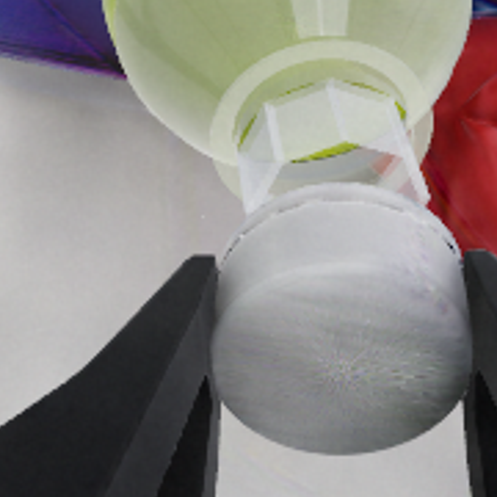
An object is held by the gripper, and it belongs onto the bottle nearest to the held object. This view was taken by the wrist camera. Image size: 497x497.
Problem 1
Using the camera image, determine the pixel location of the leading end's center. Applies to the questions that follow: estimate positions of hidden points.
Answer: (341, 285)
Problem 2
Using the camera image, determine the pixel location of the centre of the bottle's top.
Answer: (340, 205)
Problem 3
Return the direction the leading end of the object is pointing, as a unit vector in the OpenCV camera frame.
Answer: [0.03, -0.38, 0.92]
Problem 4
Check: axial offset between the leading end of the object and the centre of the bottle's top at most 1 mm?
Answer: no
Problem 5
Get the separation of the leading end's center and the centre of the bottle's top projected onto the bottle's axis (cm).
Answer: 1.10
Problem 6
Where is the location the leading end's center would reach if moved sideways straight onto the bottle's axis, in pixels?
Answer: (355, 266)
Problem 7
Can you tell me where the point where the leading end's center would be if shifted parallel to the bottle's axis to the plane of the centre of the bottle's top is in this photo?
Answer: (326, 224)
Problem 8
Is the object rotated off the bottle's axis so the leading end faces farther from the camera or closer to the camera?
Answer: farther
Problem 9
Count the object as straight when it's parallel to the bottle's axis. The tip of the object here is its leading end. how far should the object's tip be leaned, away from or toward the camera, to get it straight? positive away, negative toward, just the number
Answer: -11°
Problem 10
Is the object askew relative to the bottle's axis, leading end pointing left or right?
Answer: right
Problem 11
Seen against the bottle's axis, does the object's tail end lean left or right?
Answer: left
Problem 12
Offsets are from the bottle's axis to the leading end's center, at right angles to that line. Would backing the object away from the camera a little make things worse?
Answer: Yes
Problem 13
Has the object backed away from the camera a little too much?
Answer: Yes
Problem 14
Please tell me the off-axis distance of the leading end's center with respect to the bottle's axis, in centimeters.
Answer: 0.38
